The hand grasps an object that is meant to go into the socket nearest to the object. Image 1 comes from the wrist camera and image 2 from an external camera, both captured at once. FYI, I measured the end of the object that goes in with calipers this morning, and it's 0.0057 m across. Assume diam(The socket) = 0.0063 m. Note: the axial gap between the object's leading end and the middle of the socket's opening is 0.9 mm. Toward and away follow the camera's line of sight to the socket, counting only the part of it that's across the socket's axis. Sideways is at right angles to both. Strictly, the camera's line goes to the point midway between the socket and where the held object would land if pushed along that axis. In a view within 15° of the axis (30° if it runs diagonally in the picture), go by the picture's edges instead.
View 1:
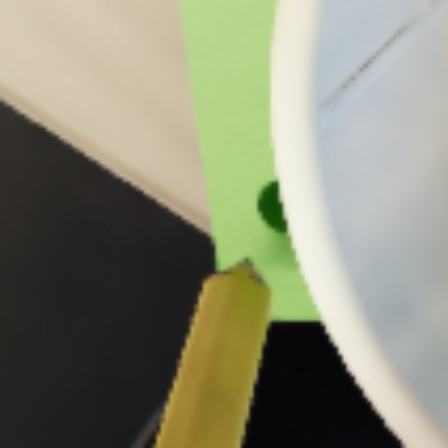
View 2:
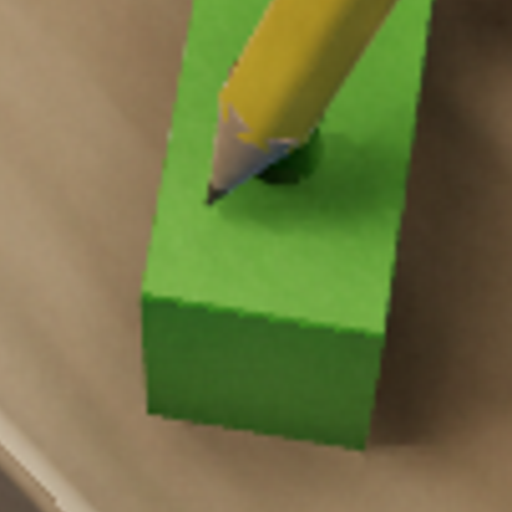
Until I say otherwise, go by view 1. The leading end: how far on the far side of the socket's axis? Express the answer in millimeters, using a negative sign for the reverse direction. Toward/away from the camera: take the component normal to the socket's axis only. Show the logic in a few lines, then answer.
View 1: leading end at (247, 259), socket at (286, 207)
View 2: leading end at (208, 203), socket at (282, 147)
Let g be the gap along the axis, d the offset away from view 1's camera, and s the offset to the right in view 1
s ≈ -0.1 mm
In view 1 it looks 6.9 mm out along the axis: 0.5 g + 0.86 d = 6.9
In view 2 it looks -4.6 mm out along the axis: 0.37 g - 0.67 d - 0.65 s = -4.6
Solving: g = 0.9 mm, d = 7.5 mm
Answer: 7.5
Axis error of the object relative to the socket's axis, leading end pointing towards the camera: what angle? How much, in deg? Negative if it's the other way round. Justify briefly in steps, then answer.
If it were straight, the object would be seen about 31° from end-on
It's seen about 16° from end-on
Its back end leans 31 - 16 = 15° closer to the camera, so its leading end points farther from the camera
Answer: -15
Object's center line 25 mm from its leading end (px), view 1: (229, 328)
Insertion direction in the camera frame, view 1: [0.38, -0.44, 0.81]
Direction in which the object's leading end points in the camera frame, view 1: [0.16, -0.29, 0.94]
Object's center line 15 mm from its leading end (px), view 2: (266, 110)
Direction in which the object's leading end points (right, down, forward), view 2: [-0.22, 0.50, 0.84]
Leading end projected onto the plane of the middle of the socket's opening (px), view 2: (208, 207)
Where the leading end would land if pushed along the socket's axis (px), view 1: (250, 256)
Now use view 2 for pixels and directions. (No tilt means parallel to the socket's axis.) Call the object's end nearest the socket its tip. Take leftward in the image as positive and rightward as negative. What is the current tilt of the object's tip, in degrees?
16°
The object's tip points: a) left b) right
a
